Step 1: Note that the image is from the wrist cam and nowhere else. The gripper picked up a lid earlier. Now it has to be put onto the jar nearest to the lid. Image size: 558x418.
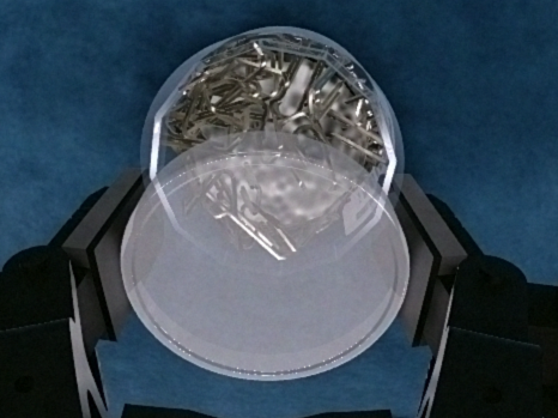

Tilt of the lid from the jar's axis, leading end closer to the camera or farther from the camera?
closer

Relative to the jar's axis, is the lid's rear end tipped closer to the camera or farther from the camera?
farther

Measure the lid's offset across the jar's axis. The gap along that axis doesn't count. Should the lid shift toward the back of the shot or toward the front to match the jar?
Toward the front

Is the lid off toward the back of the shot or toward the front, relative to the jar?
Toward the back

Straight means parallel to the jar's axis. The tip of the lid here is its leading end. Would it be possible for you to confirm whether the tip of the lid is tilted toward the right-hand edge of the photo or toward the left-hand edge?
It is tilted toward the left-hand edge.

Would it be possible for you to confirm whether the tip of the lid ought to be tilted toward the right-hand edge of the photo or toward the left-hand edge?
It ought to be tilted toward the right-hand edge.
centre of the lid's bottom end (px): (265, 261)
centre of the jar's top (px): (269, 168)
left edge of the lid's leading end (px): (131, 237)
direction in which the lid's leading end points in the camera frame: [-0.06, -0.43, 0.90]
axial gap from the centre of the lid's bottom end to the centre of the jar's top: 0.44 cm
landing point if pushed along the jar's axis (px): (266, 250)
